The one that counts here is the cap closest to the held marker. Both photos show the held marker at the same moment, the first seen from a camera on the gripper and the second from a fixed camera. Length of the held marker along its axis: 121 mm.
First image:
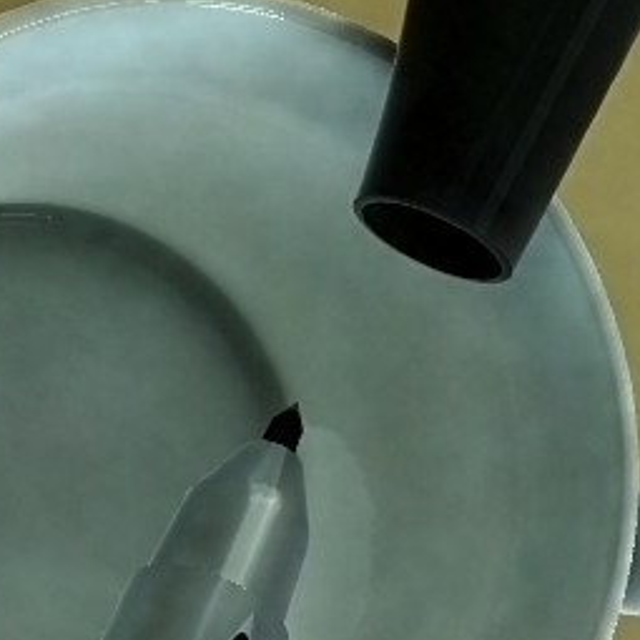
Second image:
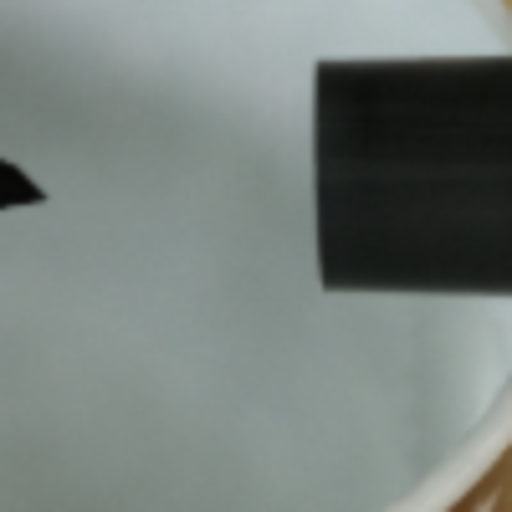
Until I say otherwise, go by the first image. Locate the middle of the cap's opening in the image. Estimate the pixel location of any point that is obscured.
(431, 240)
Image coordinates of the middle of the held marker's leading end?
(297, 401)
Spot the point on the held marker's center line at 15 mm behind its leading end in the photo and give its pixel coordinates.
(243, 530)
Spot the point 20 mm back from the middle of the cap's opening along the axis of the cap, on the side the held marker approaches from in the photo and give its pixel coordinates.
(337, 431)
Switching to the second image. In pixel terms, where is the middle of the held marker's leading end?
(50, 200)
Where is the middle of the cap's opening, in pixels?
(318, 176)
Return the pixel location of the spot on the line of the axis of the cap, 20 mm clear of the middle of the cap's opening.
(20, 181)
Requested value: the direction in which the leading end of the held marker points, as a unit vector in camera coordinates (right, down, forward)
[0.91, 0.30, 0.30]
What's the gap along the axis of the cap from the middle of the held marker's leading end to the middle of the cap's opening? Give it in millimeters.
18.4 mm
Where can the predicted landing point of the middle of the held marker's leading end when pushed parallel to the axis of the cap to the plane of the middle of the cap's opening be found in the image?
(321, 195)
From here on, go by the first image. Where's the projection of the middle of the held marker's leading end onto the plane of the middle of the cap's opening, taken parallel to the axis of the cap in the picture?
(383, 230)
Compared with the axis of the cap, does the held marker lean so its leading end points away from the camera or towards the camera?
Away
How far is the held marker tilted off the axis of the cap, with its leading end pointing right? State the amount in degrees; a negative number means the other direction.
-3
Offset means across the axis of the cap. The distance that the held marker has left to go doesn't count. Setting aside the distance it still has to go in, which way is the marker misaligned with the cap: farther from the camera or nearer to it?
Farther
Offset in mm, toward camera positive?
-3.5 mm
